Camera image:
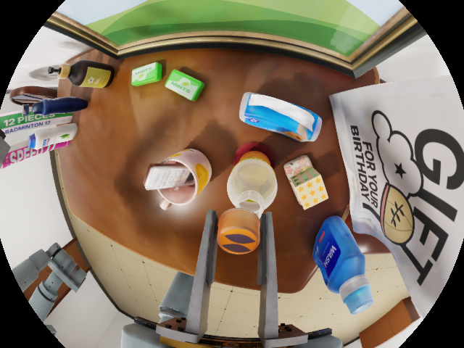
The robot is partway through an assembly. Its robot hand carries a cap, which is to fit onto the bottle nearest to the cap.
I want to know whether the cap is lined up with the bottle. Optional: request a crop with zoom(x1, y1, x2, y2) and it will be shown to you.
zoom(200, 170, 300, 270)
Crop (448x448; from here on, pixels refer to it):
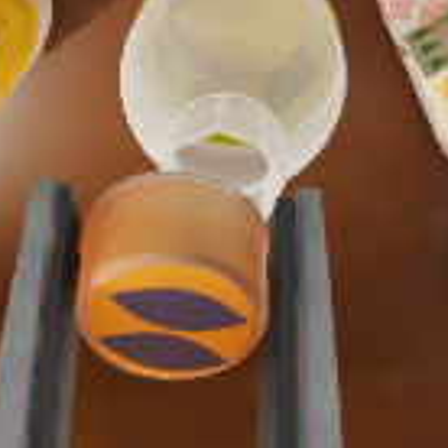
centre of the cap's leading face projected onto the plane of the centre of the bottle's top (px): (192, 159)
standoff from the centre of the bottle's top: 32 mm

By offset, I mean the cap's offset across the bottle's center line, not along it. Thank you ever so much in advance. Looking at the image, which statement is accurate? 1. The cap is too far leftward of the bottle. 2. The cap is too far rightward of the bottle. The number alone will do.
1
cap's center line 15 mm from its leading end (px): (171, 302)

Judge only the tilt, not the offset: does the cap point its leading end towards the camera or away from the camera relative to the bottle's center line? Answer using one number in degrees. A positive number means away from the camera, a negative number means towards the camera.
-6

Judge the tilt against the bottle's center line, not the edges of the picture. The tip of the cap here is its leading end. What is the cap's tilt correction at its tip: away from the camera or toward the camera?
The tip needs 6° away from the camera.
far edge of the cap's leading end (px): (165, 307)
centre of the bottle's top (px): (220, 184)

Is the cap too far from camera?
No

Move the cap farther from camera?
Yes
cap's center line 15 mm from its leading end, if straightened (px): (164, 295)
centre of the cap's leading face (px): (175, 243)

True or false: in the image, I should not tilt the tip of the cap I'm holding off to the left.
True

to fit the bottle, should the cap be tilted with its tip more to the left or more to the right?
right
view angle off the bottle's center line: 31°
